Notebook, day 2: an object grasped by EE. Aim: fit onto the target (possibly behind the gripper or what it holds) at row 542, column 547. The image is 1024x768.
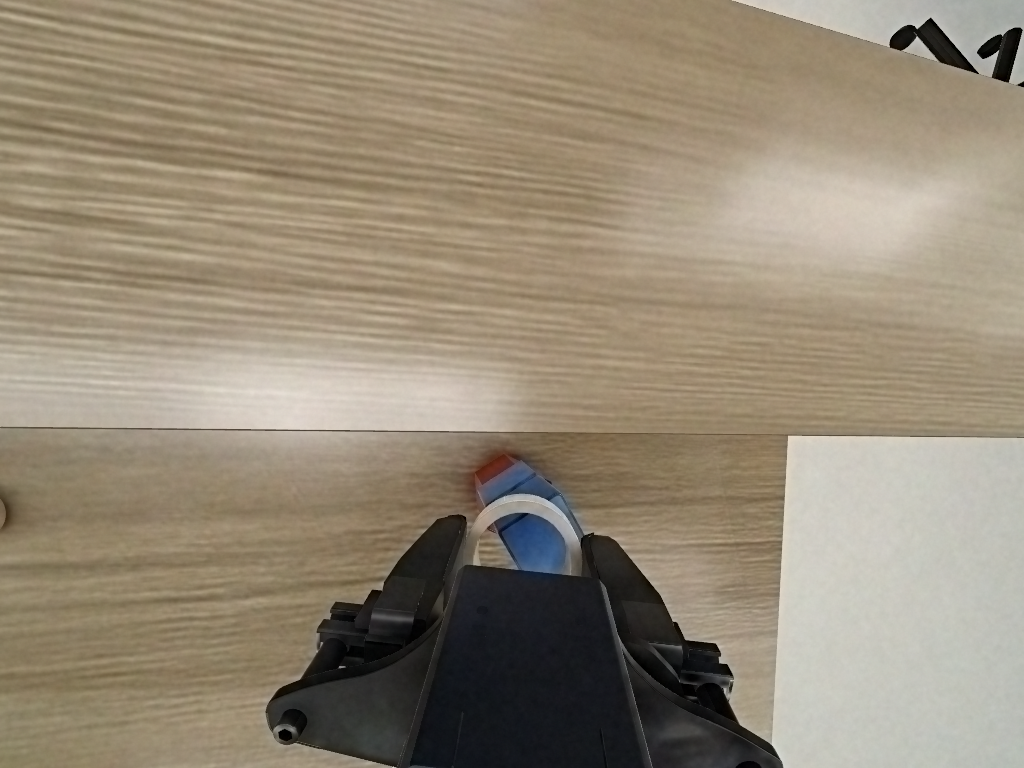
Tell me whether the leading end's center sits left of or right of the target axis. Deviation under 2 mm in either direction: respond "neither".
left
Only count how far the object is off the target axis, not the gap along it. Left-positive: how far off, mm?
11.6 mm
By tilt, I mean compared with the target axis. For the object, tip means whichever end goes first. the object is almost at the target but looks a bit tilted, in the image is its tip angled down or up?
its tip is angled down.
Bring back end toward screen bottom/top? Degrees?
Toward screen bottom, 7°
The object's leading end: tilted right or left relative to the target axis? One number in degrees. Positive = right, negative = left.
14
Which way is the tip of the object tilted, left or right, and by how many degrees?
Right, 14 degrees
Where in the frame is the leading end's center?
(522, 549)
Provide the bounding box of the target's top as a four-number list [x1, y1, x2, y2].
[496, 489, 595, 595]
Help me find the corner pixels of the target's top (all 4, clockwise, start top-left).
(496, 531), (560, 489), (595, 552), (533, 595)
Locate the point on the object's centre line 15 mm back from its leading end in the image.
(521, 562)
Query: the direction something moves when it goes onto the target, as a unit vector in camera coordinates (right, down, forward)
[-0.22, -0.01, 0.98]
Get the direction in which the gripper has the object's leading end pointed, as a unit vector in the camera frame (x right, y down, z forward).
[0.03, 0.12, 0.99]
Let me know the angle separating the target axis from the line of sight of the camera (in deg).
28°
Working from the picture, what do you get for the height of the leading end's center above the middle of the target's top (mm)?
6.3 mm
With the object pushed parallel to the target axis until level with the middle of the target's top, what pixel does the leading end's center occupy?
(518, 543)
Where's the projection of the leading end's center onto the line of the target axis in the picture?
(552, 548)
